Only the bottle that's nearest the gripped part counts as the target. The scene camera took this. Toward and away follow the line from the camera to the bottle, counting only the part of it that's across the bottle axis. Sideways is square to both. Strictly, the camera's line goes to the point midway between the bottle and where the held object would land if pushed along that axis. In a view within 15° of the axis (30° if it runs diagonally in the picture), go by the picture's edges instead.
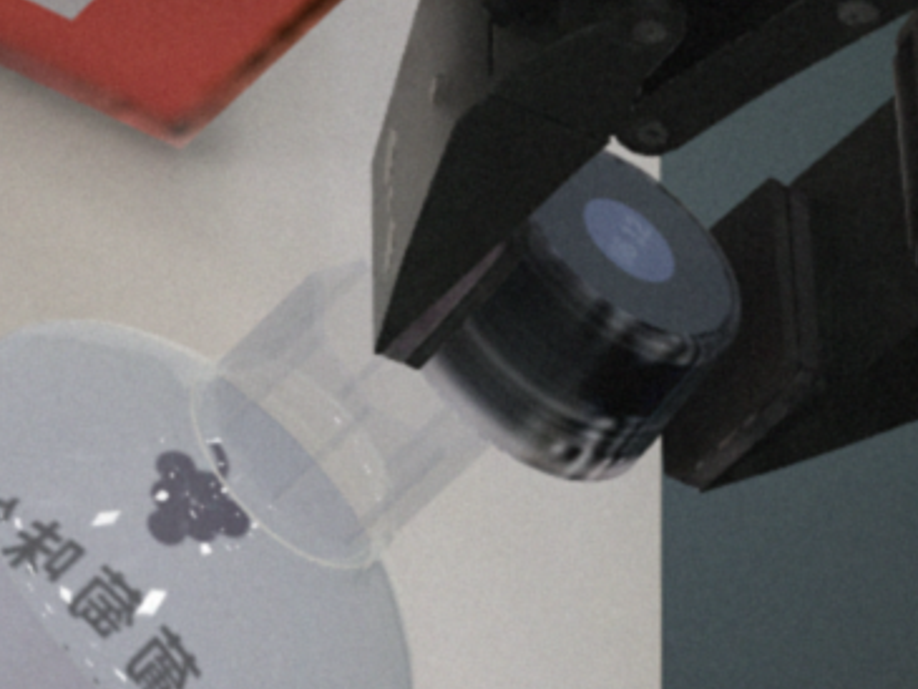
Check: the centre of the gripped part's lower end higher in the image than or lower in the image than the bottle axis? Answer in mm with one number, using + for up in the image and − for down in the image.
-8.9
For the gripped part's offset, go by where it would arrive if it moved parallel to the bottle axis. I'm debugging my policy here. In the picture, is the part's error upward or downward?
Downward
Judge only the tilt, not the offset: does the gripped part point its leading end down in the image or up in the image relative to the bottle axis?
down
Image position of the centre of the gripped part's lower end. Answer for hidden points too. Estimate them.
(518, 367)
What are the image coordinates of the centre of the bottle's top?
(405, 356)
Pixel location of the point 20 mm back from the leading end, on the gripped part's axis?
(629, 242)
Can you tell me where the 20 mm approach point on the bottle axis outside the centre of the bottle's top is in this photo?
(527, 243)
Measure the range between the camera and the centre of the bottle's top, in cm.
68.7 cm
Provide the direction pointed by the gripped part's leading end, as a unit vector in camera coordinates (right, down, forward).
[-0.55, 0.64, 0.53]
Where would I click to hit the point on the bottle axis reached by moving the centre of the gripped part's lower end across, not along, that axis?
(462, 303)
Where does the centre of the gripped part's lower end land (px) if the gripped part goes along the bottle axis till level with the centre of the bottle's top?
(460, 420)
